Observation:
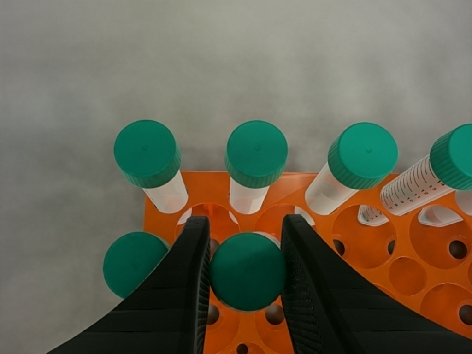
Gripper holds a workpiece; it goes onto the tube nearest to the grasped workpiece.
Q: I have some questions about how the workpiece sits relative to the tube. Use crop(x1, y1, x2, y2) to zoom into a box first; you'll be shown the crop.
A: crop(190, 190, 330, 330)
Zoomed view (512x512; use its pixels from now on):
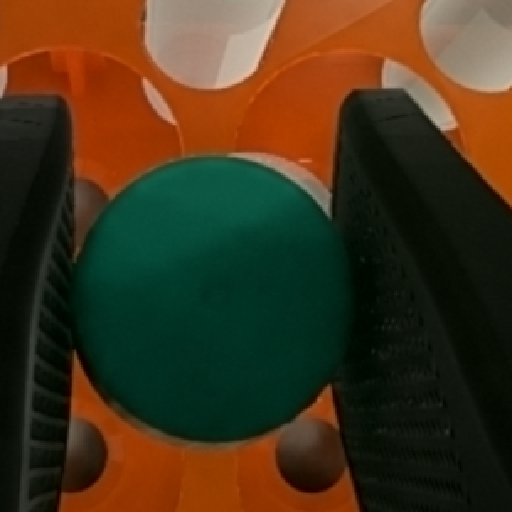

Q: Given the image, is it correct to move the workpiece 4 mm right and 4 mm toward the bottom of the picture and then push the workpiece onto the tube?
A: No. That move goes the wrong way. Move the workpiece 4 mm right and 4 mm toward the top of the picture. Then push it straight on.
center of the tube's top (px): (251, 252)
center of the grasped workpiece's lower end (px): (207, 304)
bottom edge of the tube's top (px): (253, 358)
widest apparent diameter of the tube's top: 206 px
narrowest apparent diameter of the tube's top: 199 px
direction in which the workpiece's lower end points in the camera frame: [-0.02, 0.29, 0.96]

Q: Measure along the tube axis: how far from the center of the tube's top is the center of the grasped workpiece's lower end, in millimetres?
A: Can't tell exactly when looking along the axis: probably 0 to 8 mm. A side view would help.
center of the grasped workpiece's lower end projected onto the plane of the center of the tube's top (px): (203, 308)
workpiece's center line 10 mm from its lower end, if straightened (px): (214, 295)
